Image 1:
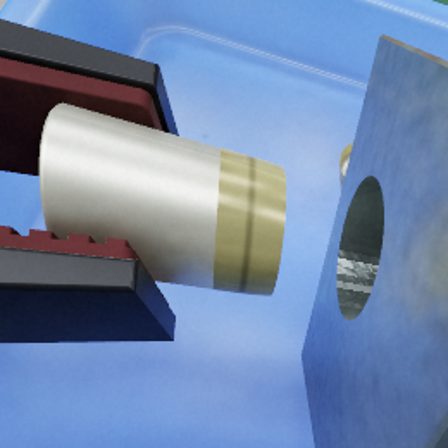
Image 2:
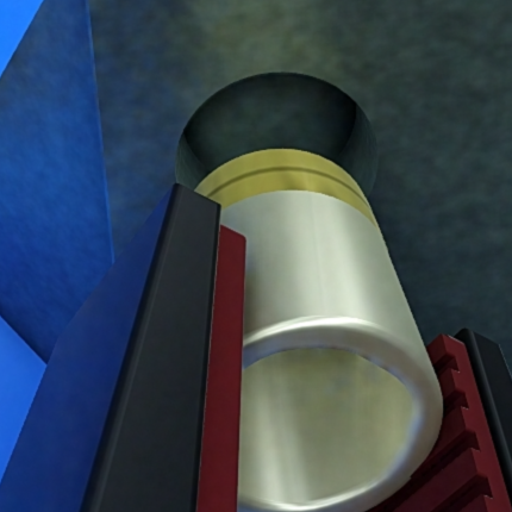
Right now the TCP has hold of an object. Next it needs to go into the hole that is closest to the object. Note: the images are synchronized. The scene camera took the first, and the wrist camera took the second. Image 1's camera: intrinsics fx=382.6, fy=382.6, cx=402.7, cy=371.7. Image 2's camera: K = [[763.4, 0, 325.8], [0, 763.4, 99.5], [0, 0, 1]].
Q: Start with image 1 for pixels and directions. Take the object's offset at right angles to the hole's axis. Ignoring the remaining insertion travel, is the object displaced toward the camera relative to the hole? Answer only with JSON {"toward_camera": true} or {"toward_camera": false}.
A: {"toward_camera": false}

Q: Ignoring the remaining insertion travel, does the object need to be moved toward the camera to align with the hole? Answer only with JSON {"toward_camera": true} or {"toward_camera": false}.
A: {"toward_camera": true}

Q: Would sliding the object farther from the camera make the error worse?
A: Yes
